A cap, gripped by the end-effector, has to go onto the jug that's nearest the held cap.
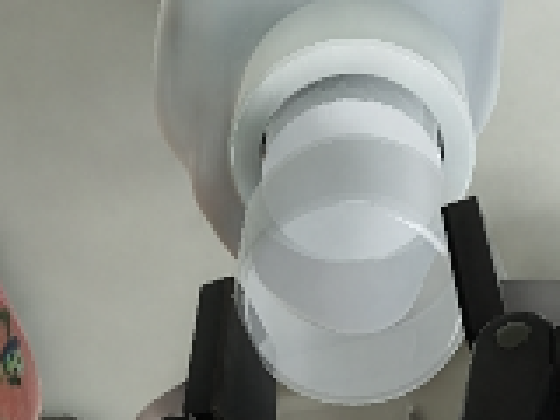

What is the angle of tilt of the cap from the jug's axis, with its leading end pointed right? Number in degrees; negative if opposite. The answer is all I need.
1.9
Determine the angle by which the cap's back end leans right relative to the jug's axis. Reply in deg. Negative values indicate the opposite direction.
-1.9
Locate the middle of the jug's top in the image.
(352, 183)
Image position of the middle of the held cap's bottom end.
(355, 239)
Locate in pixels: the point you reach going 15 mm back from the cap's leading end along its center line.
(355, 277)
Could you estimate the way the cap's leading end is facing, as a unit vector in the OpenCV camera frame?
[-0.01, -0.46, 0.89]
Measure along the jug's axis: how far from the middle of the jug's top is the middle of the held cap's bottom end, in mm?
23.7 mm
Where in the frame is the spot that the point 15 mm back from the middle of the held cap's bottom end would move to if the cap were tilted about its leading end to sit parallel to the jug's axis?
(357, 281)
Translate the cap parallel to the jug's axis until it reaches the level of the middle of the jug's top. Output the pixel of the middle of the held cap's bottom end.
(353, 183)
